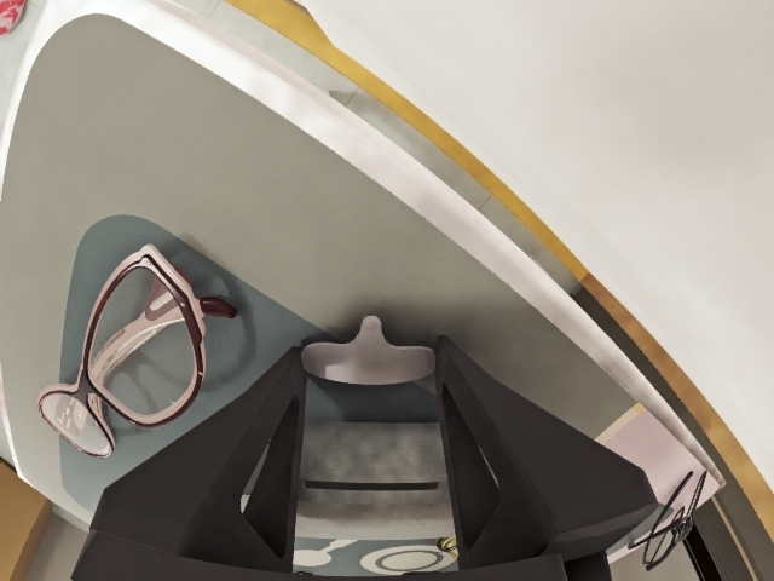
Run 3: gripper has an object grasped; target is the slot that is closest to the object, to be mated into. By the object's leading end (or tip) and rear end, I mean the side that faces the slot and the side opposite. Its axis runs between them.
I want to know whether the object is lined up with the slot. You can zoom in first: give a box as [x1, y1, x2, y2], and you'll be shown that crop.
[260, 260, 540, 540]
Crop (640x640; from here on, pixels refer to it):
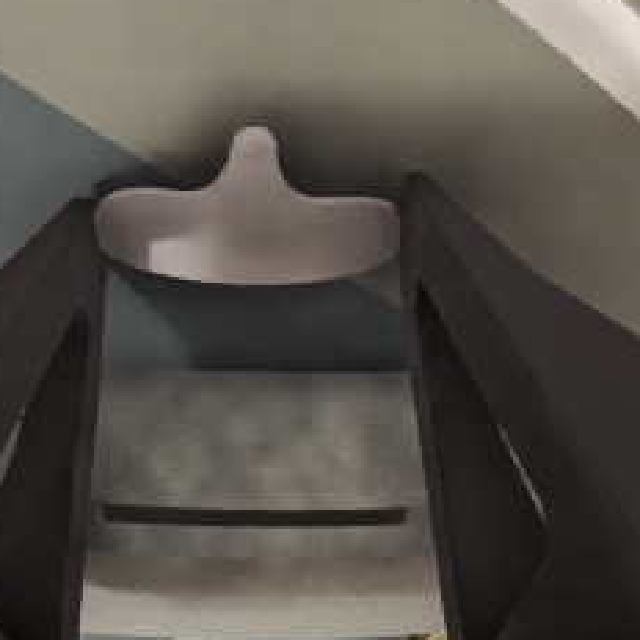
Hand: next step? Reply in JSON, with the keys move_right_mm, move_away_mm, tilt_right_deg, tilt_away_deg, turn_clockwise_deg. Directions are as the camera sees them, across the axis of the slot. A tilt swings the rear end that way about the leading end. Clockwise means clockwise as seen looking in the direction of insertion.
{"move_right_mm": 3.9, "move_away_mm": -25.1, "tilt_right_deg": -1, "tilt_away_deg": 3, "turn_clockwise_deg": 1}
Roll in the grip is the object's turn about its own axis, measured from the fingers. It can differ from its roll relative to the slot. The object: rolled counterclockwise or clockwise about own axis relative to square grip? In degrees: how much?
Counterclockwise, 1°
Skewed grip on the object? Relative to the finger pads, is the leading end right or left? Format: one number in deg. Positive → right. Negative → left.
-5
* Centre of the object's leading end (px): (243, 281)
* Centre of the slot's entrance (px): (255, 518)
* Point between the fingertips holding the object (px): (248, 219)
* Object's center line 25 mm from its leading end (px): (253, 144)
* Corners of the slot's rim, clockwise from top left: (99, 503), (409, 507), (412, 524), (97, 520)
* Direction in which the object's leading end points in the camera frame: [-0.09, 0.84, 0.53]
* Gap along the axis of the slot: 24 mm
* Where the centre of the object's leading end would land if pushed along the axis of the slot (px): (238, 387)
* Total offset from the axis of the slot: 25 mm
